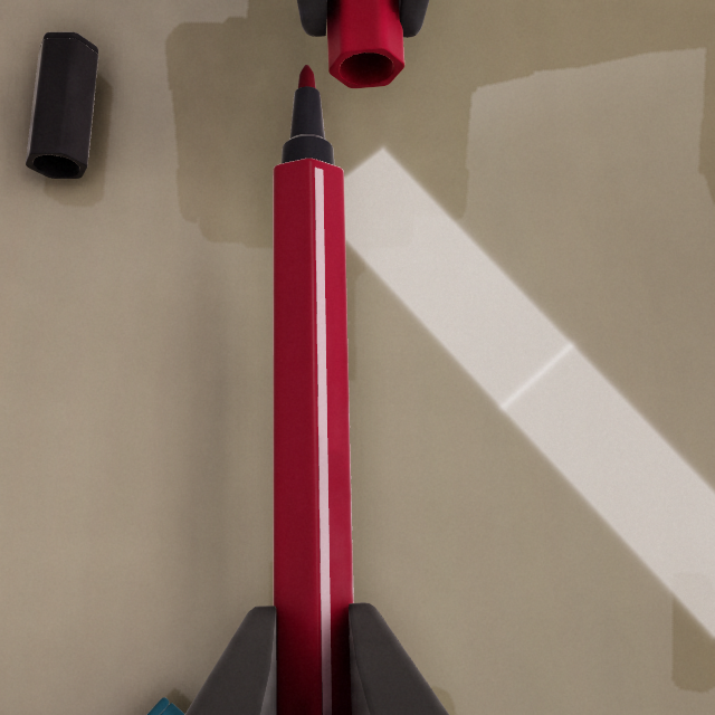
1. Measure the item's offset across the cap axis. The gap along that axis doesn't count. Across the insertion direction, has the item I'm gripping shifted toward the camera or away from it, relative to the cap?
It has shifted toward the camera.
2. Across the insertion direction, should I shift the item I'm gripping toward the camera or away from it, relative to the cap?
I should shift it away from the camera.
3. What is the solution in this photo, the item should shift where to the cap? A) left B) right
B
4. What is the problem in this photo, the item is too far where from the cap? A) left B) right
A
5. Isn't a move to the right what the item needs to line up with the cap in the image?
Yes
